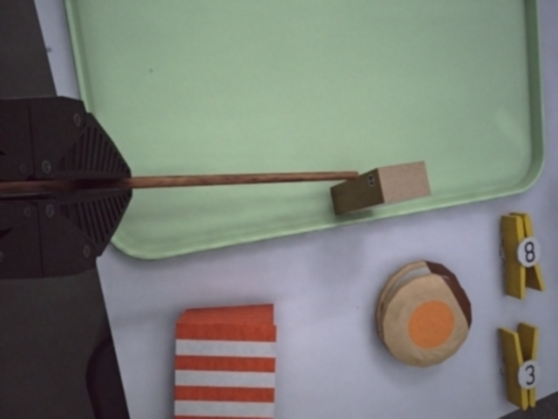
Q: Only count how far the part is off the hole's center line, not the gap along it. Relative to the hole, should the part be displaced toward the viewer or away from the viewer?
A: Away from the viewer
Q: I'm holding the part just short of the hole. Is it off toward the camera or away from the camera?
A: It's off toward the camera.
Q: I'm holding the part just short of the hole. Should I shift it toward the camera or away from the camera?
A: I should shift it away from the camera.
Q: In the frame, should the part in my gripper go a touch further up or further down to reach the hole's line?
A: down
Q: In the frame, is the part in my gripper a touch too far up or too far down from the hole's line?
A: up
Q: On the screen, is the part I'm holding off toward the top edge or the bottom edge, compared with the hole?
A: top
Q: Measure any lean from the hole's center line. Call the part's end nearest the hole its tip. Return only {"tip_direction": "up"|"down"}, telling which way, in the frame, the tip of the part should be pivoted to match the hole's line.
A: {"tip_direction": "up"}
